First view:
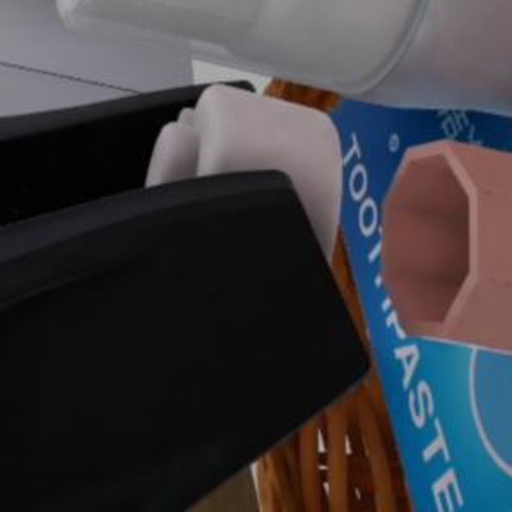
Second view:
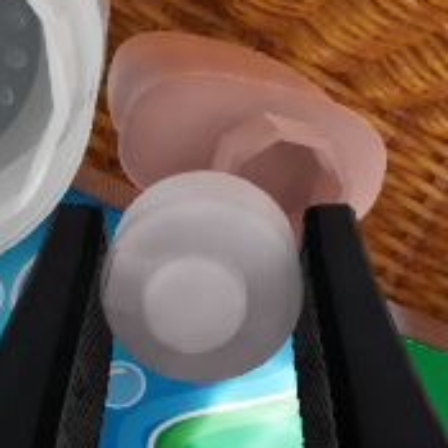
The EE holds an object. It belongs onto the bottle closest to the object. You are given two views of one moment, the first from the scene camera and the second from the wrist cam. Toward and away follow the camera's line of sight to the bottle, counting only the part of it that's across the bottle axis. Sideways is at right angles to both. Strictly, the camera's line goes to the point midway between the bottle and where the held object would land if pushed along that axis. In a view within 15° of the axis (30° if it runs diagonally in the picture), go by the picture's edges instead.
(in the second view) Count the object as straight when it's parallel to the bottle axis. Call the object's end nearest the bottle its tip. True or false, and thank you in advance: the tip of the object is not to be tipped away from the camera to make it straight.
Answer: True

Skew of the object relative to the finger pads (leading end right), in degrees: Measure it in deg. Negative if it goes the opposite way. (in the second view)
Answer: 1

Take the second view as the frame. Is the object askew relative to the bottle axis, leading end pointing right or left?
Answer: right

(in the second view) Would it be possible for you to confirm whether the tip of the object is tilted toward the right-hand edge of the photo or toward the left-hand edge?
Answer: It is tilted toward the right-hand edge.
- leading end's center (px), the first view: (307, 222)
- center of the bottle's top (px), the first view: (425, 237)
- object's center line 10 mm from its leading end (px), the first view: (223, 199)
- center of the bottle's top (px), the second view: (287, 197)
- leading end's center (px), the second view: (204, 256)
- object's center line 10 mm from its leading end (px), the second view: (202, 283)
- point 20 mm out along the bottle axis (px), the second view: (320, 241)
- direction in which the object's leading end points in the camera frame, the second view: [0.03, -0.05, 1.00]
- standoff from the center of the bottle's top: 7 mm
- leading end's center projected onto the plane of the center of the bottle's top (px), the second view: (199, 241)
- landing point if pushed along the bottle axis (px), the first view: (360, 232)
